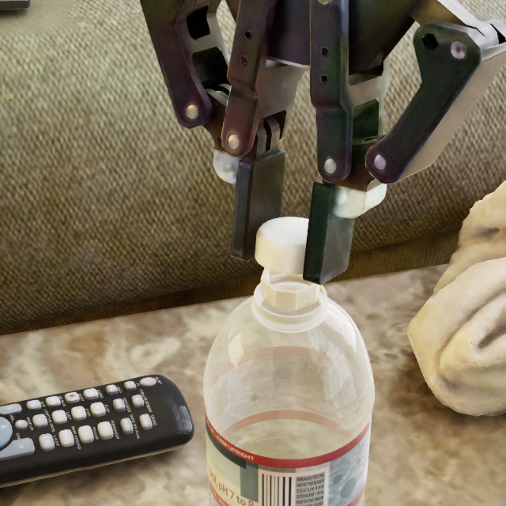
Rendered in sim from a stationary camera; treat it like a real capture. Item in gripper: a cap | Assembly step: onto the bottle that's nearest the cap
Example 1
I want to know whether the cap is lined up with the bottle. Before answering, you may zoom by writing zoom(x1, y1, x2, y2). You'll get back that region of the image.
zoom(240, 210, 350, 320)
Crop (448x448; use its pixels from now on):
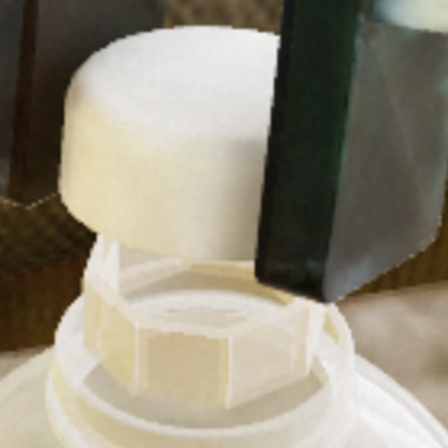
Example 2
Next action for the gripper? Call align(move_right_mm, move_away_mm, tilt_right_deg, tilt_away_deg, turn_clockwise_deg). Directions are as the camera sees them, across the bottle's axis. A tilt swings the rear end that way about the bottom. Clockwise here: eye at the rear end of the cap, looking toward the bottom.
align(-0.5, -2.3, -2, -11, 0)
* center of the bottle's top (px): (204, 264)
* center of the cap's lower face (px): (212, 195)
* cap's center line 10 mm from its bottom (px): (218, 91)
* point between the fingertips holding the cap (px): (199, 217)
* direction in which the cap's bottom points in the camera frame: [-0.05, 0.90, 0.43]
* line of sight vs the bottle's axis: 53°
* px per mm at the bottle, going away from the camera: 6.9
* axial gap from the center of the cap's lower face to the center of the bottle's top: 0.0058 m
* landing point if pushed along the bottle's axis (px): (211, 248)
